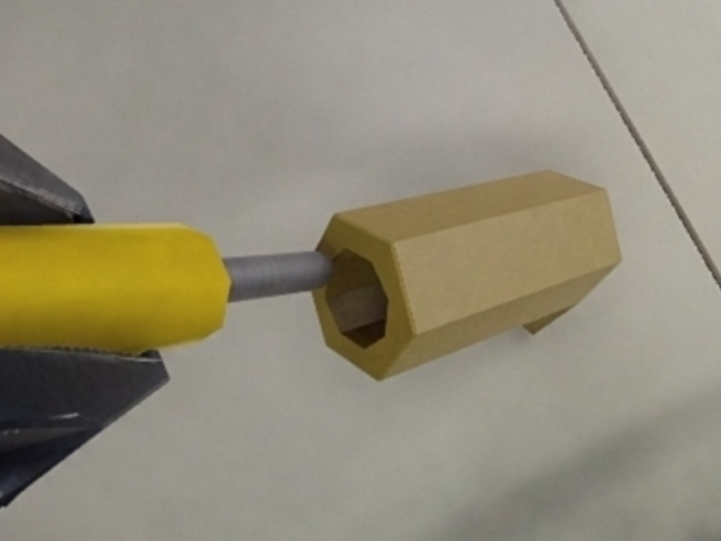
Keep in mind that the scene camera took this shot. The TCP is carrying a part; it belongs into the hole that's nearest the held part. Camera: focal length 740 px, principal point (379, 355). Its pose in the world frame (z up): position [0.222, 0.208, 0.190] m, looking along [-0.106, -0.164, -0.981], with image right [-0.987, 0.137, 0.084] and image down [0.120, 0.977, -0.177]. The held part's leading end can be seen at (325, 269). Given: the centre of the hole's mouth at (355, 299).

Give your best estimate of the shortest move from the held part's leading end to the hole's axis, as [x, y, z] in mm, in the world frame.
[-1.8, 5.7, 0.0]
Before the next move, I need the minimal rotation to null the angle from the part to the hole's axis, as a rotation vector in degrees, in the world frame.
[-5, 19, -1]
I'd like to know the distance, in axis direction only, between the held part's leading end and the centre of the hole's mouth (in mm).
3 mm
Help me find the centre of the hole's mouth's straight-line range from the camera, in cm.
11.6 cm
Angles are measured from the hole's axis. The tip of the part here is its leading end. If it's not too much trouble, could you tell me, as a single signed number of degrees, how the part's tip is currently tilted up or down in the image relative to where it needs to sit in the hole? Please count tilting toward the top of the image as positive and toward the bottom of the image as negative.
-4°
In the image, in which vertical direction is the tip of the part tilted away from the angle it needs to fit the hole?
Down
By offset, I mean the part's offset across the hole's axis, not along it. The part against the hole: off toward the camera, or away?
away
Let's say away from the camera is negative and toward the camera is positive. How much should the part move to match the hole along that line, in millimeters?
+2 mm
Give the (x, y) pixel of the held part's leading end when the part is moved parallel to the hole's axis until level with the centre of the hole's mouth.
(339, 265)
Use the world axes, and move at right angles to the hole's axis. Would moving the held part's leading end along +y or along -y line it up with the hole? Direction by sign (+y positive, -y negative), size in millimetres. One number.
6
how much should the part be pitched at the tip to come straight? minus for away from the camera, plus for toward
+19°
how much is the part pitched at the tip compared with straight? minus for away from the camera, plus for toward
-19°
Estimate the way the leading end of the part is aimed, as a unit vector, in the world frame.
[-0.63, -0.22, -0.74]
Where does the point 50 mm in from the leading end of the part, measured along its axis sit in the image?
(27, 302)
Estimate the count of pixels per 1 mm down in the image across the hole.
6.4
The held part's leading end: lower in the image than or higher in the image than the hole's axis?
Higher
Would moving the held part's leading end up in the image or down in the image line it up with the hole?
Down
